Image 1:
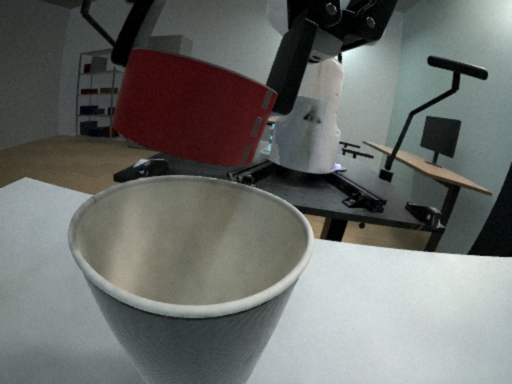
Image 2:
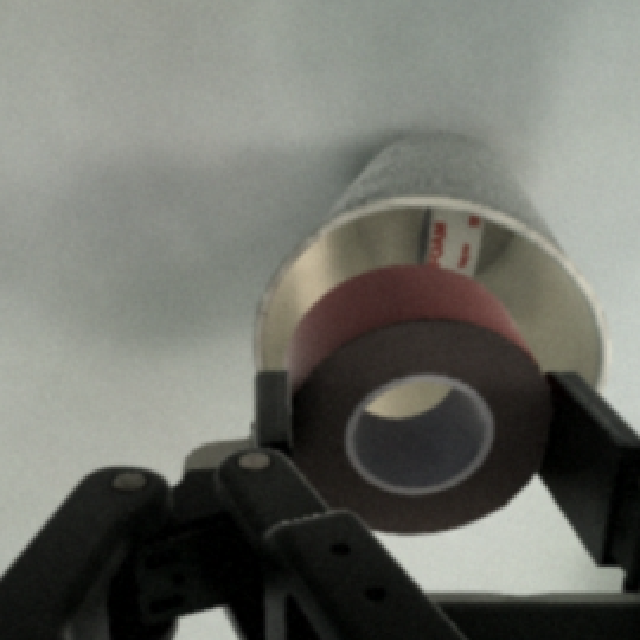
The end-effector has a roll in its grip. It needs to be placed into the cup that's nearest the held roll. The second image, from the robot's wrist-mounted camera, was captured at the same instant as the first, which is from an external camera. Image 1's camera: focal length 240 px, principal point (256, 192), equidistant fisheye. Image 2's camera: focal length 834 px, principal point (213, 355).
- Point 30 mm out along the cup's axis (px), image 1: (196, 130)
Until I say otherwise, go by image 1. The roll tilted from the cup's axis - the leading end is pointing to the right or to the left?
Left
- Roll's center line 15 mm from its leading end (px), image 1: (196, 97)
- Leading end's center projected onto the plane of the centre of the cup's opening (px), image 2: (407, 324)
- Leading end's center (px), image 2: (401, 371)
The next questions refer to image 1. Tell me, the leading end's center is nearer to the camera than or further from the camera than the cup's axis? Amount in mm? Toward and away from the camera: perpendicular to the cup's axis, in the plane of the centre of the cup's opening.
10 mm further
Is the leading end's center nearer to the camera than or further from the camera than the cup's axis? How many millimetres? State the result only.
10 mm further
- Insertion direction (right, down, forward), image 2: [0.26, -0.44, 0.86]
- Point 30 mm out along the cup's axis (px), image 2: (415, 421)
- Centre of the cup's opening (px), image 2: (421, 362)
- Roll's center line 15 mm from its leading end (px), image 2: (411, 408)
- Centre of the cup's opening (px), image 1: (191, 215)
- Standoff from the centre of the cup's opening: 26 mm
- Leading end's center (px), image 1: (183, 137)
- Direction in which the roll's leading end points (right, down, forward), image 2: [0.05, -0.50, 0.86]
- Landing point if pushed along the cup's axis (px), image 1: (180, 203)
